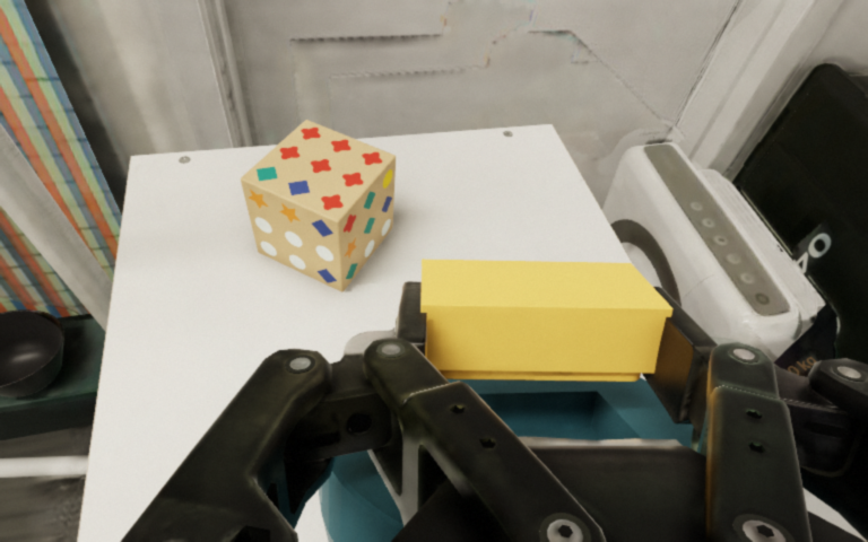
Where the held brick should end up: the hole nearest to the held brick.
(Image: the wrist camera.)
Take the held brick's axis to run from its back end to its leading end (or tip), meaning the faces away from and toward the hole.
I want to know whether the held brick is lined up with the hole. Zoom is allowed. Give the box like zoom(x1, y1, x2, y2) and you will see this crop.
zoom(300, 152, 690, 542)
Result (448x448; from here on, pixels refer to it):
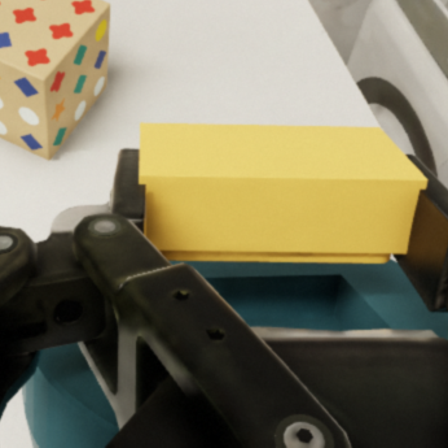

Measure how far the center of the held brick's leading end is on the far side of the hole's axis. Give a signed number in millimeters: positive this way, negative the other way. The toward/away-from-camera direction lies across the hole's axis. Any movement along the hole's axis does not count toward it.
-2.5

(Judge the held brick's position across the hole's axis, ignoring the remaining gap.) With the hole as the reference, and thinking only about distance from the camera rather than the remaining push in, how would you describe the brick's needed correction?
Further from the camera

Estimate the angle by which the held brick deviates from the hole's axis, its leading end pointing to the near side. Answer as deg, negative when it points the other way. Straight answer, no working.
-8

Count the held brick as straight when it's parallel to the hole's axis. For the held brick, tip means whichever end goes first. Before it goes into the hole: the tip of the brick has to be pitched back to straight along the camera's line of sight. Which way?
Toward the lens

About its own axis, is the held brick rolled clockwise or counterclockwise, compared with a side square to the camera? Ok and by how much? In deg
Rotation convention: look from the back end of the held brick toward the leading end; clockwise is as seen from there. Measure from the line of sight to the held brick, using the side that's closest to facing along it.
13° counterclockwise

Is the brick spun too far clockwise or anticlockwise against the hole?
clockwise

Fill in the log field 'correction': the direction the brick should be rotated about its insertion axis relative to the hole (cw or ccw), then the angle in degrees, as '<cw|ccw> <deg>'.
ccw 8
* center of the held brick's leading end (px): [262, 233]
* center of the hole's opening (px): [254, 305]
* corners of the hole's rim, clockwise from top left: [128, 279], [340, 274], [397, 334], [144, 345]
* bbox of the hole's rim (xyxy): [128, 274, 397, 345]
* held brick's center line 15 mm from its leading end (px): [268, 181]
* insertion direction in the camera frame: [-0.06, 0.97, 0.25]
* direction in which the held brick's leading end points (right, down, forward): [-0.02, 0.92, 0.38]
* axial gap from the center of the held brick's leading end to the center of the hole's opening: 21.9 mm
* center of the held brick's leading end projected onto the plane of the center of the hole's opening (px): [254, 310]
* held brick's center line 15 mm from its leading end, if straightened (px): [268, 178]
